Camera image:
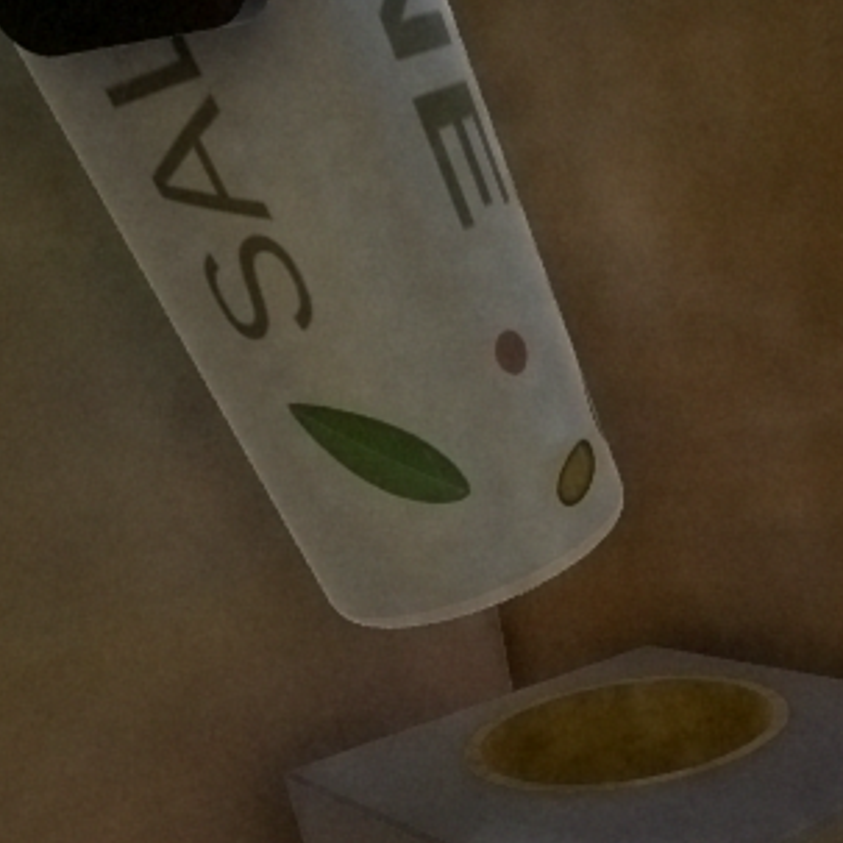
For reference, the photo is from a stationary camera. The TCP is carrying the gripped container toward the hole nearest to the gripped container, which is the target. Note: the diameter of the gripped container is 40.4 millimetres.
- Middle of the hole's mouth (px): (627, 725)
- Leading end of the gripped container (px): (483, 552)
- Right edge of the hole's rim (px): (770, 701)
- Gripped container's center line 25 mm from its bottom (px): (395, 360)
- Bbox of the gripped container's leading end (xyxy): [340, 483, 626, 634]
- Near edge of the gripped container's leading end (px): (493, 611)
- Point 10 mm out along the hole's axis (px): (616, 656)
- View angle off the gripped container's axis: 71°
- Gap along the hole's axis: 25.2 mm
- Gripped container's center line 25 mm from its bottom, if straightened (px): (441, 346)
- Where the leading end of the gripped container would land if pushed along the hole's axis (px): (520, 732)
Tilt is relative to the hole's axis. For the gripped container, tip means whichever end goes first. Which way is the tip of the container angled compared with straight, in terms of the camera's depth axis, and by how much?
Away from the camera, 11°
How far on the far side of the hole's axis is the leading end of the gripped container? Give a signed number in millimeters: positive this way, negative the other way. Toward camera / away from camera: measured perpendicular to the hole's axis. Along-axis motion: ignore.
5.0
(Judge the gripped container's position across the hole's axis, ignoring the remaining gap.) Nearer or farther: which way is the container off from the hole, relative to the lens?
Farther
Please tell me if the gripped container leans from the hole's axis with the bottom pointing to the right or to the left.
Right
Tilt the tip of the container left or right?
Left
